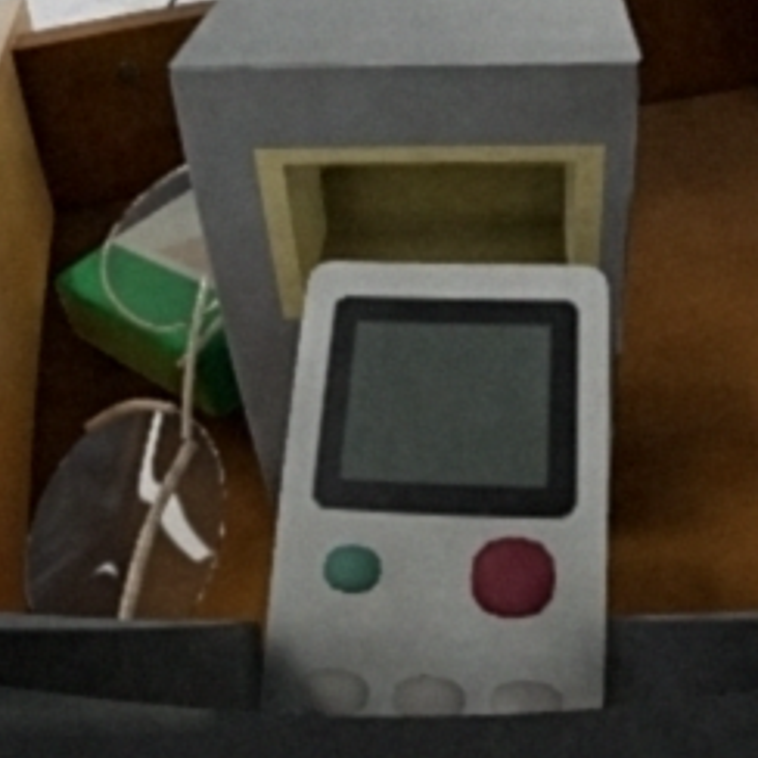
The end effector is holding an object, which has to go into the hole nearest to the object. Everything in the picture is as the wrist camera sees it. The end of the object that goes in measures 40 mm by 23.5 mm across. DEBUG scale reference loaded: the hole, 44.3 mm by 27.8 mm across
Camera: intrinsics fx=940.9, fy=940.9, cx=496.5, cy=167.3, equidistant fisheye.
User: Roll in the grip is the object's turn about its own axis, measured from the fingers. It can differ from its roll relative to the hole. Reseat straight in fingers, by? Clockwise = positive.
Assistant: +7.5°
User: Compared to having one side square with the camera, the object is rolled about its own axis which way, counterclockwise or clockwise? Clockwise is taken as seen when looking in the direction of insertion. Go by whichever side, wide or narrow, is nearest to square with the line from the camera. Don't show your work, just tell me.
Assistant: Counterclockwise
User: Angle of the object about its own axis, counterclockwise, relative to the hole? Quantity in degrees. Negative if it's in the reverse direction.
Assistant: 1.5
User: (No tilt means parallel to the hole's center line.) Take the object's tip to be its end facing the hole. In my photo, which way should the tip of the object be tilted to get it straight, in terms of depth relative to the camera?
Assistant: Away from the camera
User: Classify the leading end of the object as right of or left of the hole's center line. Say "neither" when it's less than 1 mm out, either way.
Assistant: Right
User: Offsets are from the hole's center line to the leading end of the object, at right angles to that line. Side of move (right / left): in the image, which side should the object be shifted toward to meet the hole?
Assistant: Left
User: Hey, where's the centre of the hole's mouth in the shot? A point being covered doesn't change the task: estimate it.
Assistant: (432, 238)
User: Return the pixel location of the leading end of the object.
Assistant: (464, 300)
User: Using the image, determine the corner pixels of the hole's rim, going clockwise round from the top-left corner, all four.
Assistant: (282, 163), (576, 160), (571, 306), (305, 306)
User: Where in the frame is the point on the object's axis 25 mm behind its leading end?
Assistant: (453, 469)
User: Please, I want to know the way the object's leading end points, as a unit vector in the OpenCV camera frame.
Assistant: [0.04, -0.84, 0.54]
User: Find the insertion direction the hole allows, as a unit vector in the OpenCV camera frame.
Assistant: [0.01, -0.51, 0.86]
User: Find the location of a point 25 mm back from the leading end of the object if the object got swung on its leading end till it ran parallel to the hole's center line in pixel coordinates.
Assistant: (456, 427)
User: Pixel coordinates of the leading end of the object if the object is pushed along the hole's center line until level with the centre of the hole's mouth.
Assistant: (467, 242)
